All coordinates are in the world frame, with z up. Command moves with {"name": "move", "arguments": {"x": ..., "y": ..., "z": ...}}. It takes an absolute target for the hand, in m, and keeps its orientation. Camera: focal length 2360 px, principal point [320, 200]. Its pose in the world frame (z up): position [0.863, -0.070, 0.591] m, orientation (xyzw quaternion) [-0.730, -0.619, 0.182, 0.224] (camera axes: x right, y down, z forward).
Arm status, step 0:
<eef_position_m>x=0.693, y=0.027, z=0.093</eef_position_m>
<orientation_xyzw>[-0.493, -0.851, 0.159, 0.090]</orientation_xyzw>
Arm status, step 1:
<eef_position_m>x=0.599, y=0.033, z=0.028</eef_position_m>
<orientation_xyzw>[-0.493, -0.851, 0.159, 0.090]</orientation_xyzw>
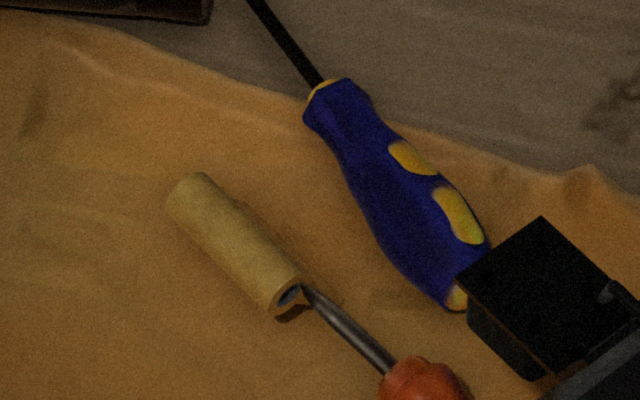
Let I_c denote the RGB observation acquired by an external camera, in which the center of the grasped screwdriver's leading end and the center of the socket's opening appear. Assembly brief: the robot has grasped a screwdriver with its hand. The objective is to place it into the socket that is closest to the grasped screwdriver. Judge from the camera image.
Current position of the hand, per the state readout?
x=0.599, y=0.033, z=0.028

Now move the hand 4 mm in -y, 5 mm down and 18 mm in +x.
{"name": "move", "arguments": {"x": 0.617, "y": 0.029, "z": 0.023}}
